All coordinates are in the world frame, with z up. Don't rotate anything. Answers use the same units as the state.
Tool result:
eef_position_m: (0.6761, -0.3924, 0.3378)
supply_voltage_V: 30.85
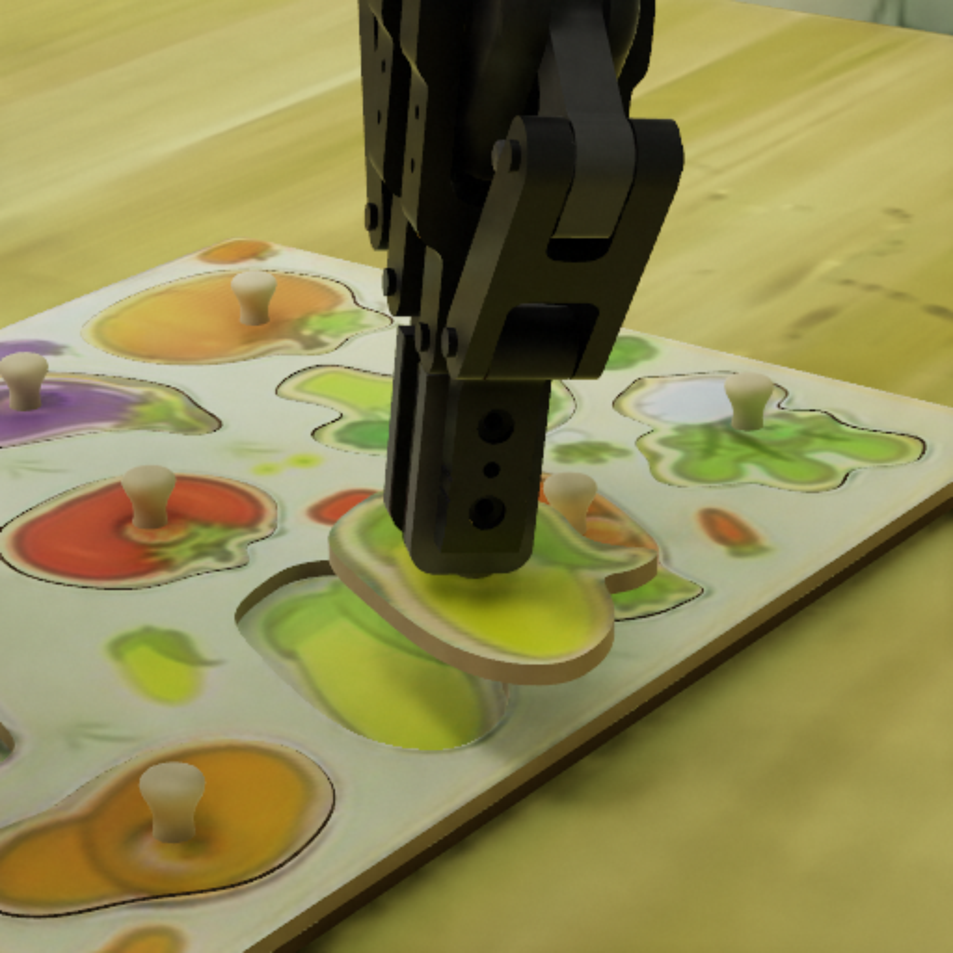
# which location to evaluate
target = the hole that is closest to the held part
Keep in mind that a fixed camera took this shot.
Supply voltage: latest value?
30.85 V
